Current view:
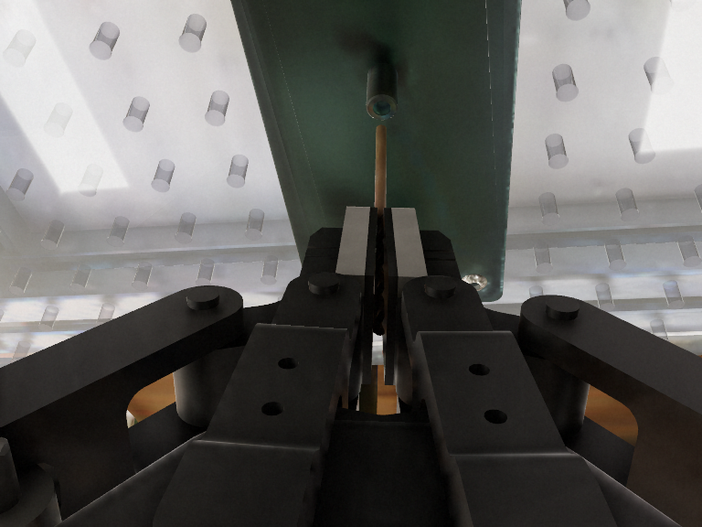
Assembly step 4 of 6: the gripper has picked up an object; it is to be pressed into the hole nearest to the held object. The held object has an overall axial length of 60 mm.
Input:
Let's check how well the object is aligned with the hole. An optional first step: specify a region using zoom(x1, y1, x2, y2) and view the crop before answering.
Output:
zoom(310, 80, 460, 230)
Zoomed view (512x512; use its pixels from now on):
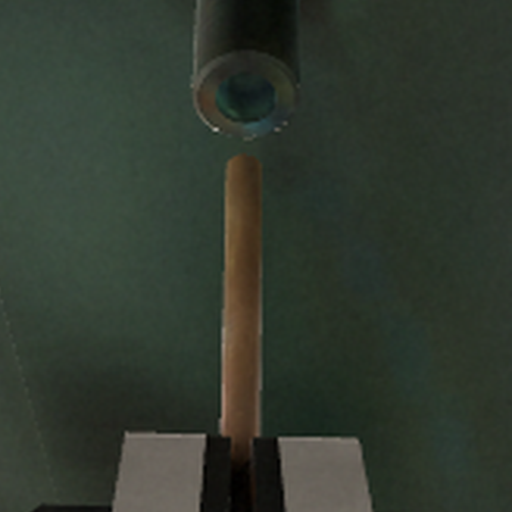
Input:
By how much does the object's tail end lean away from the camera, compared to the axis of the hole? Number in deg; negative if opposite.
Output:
0.7
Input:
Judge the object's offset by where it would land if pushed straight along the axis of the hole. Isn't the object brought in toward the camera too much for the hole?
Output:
Yes
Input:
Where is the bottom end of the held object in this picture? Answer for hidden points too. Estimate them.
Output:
(244, 165)
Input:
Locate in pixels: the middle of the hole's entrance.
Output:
(246, 98)
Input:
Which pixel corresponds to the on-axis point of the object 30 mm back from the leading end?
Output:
(239, 475)
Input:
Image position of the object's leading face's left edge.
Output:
(226, 165)
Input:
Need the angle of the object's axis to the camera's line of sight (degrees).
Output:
39.6°
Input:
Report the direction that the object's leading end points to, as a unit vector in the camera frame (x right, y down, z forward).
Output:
[0.04, -0.77, 0.64]
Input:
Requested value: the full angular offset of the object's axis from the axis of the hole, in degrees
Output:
0.8°
